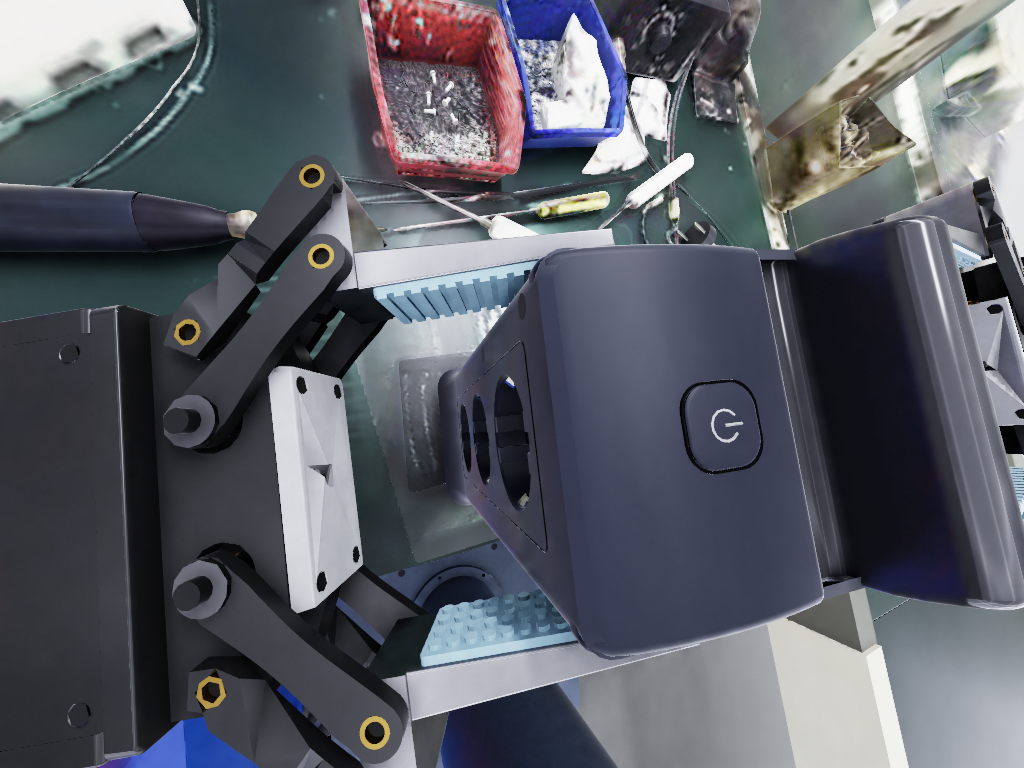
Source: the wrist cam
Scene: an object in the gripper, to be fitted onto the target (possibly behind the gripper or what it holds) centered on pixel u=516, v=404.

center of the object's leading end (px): (512, 429)
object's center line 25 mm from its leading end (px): (520, 429)
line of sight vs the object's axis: 13 degrees
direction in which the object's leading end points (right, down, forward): [-0.23, 0.13, 0.97]
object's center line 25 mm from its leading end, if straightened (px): (524, 429)
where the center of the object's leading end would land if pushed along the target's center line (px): (502, 430)
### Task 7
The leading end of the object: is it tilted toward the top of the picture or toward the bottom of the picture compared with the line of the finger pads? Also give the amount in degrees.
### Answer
1 degree up
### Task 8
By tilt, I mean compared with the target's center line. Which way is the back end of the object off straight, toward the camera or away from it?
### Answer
Toward the camera, by 7°.
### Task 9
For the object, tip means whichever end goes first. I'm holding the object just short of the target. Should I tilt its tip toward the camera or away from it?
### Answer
Toward the camera.
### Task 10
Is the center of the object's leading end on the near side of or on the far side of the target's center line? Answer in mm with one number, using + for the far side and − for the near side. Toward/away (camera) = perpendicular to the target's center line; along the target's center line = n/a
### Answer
-16
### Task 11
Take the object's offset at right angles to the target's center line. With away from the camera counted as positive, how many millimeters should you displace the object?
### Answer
16 mm
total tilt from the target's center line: 7 degrees
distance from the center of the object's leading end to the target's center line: 25 mm
